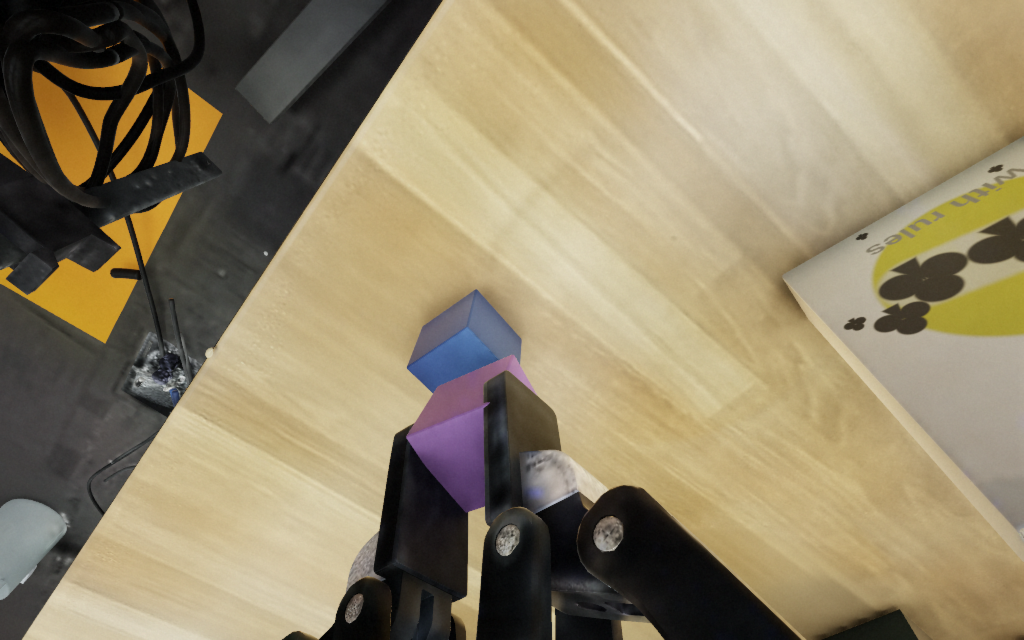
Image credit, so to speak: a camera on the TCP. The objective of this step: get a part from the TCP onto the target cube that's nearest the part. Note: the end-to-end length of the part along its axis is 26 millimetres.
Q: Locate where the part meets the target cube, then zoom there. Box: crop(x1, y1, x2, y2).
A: crop(330, 230, 670, 570)
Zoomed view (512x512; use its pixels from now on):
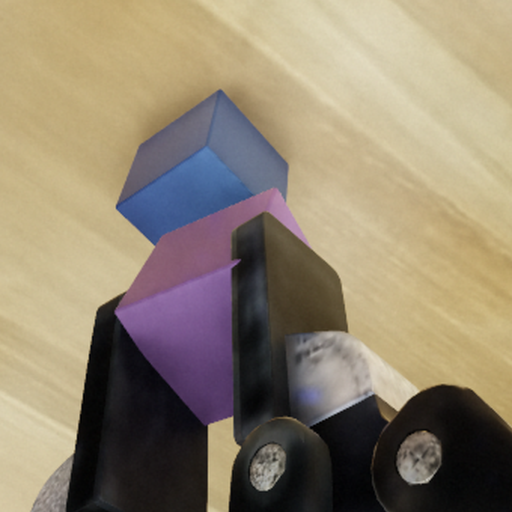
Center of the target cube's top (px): [200, 219]
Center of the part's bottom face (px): [250, 266]
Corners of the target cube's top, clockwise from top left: [112, 208], [207, 145], [287, 230], [193, 286]
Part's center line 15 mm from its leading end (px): [232, 311]
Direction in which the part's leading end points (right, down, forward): [0.17, -0.37, 0.91]
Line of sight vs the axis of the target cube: 37°
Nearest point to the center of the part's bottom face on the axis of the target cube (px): [189, 268]
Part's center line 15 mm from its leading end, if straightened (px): [244, 322]
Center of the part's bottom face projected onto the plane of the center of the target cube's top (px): [256, 217]
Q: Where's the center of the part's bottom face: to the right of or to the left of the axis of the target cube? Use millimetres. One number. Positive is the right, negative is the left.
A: 11.4
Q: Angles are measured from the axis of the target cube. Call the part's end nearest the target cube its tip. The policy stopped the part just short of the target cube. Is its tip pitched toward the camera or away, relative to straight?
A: Its tip is pitched away from the camera.
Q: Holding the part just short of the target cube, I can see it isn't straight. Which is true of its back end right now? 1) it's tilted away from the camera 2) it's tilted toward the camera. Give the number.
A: 2
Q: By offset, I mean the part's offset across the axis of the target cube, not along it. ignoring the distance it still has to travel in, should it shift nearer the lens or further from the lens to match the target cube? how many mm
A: further from the lens, 3.0 mm
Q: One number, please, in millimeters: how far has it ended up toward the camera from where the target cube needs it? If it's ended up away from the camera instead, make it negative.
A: +3.0 mm
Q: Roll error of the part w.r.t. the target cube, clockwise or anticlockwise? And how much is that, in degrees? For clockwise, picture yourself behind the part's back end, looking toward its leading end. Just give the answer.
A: 8° clockwise
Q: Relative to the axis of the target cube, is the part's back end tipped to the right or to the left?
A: Left
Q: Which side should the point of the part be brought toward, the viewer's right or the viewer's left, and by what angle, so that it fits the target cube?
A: The viewer's left, 8°
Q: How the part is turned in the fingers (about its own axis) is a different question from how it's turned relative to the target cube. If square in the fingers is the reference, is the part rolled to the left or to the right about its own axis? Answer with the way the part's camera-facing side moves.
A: Right
